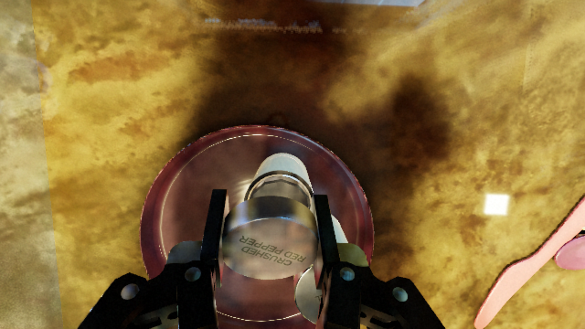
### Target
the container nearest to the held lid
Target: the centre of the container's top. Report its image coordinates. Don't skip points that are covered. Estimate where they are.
(279, 211)

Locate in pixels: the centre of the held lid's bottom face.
(270, 229)

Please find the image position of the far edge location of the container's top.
(275, 242)

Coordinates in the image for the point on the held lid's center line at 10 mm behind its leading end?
(270, 247)

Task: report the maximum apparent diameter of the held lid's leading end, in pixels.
94 px

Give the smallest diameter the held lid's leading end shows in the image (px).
62 px

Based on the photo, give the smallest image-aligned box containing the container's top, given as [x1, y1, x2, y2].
[245, 179, 312, 242]

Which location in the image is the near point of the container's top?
(283, 179)

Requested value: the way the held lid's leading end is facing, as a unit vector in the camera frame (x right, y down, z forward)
[-0.06, -0.61, 0.79]

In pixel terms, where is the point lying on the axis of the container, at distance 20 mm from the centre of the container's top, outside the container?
(277, 224)

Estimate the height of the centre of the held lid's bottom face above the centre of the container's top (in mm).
31.4 mm

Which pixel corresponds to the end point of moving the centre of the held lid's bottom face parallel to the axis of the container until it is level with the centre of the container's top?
(273, 208)

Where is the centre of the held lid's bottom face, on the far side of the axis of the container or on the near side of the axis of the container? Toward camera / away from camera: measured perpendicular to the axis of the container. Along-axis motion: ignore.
Near side

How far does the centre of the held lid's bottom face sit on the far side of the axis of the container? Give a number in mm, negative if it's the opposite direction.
-1.4

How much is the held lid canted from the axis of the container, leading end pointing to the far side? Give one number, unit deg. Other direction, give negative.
-27

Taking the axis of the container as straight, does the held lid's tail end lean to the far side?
Yes

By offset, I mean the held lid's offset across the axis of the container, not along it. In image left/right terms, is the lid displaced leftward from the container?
Yes

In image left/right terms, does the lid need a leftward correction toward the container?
No

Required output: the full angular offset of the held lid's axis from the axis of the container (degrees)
28 deg
